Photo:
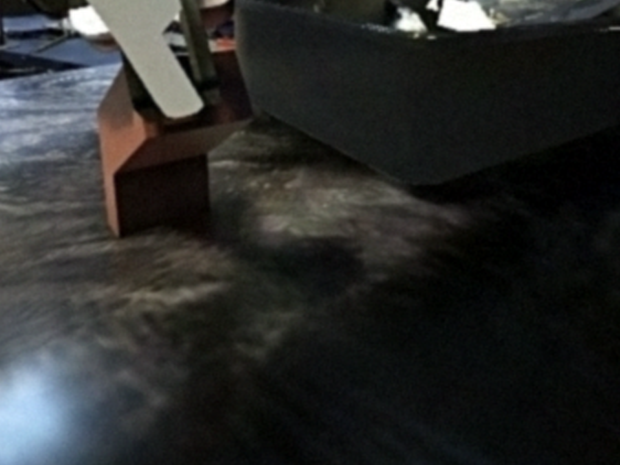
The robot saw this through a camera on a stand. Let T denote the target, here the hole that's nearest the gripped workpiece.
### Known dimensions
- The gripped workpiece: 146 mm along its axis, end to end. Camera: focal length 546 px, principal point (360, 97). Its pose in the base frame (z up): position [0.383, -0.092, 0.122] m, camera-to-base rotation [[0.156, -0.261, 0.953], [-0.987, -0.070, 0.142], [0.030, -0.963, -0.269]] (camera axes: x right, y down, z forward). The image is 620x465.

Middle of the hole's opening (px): (181, 119)
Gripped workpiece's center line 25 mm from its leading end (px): (175, 92)
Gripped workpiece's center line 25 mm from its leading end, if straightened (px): (210, 88)
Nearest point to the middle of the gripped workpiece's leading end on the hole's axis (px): (186, 114)
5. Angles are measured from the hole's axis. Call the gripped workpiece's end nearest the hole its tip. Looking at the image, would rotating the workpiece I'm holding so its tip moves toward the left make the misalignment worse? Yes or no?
No
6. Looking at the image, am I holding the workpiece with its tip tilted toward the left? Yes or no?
No
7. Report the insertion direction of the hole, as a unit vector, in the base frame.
[0.56, 0.63, -0.54]
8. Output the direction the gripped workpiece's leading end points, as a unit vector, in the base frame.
[0.80, 0.29, -0.52]
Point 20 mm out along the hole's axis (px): (200, 100)
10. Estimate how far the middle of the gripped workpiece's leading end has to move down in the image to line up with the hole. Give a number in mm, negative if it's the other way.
0.0
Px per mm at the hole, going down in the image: 2.7
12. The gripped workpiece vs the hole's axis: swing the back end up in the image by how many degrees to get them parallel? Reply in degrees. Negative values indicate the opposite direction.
6
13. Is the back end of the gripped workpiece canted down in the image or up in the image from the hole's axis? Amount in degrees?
6° down
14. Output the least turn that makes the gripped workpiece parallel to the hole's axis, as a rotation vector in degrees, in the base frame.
[10, 8, 20]
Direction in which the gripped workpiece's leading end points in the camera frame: [-0.18, 0.27, 0.94]
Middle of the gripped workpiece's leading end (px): (185, 113)
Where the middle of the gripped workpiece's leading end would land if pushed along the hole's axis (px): (180, 118)
